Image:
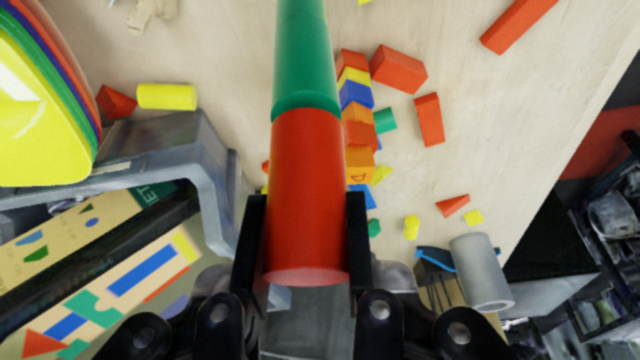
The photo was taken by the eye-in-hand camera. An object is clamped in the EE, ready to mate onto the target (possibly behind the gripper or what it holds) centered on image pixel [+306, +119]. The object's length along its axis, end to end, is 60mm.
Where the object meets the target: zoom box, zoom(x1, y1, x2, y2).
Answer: zoom(170, 80, 450, 360)
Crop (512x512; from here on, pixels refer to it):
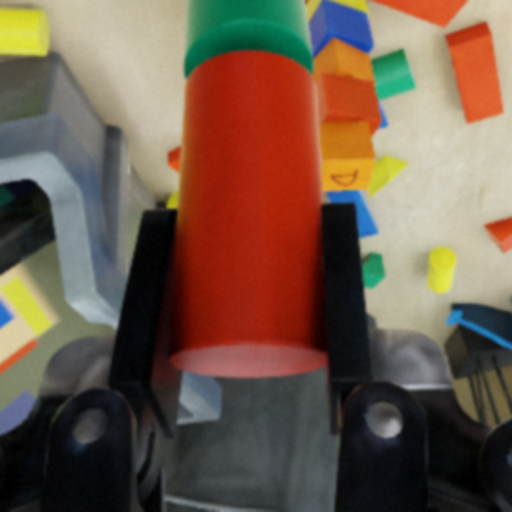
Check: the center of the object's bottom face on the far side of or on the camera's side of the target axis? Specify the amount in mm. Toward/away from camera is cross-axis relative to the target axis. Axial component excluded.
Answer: Far side, 1.8 mm
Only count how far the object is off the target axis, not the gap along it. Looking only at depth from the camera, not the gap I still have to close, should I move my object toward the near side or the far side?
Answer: Toward the near side.
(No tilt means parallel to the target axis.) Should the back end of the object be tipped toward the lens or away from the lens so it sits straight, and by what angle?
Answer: Toward the lens, 8.4°
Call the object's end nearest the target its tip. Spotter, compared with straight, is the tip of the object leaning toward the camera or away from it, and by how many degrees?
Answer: Toward the camera, 8.4°
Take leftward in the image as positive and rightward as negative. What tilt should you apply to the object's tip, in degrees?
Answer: 2.6°
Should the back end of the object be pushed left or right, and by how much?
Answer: Right, 2.6°
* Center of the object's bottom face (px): (251, 91)
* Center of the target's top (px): (249, 72)
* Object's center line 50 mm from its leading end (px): (250, 310)
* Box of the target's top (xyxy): [183, 20, 313, 116]
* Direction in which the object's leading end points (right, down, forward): [-0.02, -0.88, 0.47]
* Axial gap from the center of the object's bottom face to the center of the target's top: 4.2 mm
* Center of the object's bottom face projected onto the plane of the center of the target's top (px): (250, 78)
